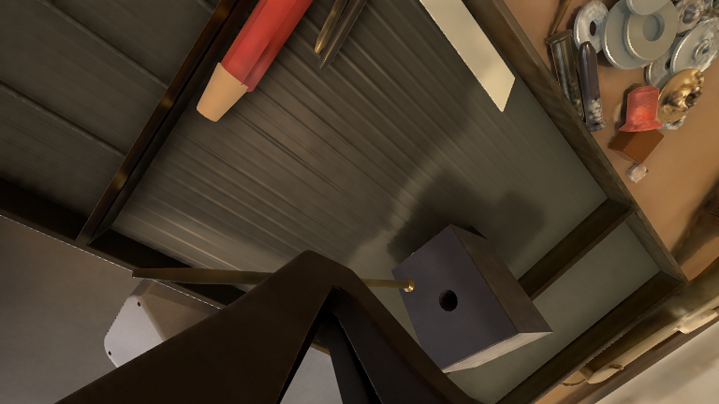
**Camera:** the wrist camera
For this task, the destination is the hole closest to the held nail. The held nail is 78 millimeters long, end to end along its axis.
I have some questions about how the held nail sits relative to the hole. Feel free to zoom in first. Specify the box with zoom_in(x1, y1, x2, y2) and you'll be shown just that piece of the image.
zoom_in(330, 210, 470, 350)
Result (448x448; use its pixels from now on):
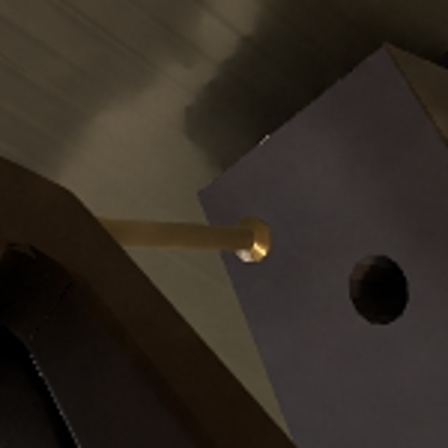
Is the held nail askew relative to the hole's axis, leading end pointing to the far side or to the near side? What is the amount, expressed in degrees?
far side, 8°
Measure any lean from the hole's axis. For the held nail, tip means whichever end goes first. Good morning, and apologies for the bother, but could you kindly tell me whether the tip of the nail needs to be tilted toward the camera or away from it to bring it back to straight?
Toward
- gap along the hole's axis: 8.7 mm
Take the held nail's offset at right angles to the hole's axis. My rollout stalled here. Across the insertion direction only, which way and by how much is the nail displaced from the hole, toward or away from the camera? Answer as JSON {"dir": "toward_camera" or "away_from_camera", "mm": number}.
{"dir": "away_from_camera", "mm": 9.8}
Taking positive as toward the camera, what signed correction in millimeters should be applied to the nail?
+9.8 mm
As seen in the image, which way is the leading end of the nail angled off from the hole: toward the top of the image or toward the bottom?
top
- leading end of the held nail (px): [255, 239]
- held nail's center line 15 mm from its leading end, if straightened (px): [161, 225]
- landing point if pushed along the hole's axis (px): [302, 246]
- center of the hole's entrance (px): [377, 289]
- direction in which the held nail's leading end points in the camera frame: [0.64, 0.24, 0.73]
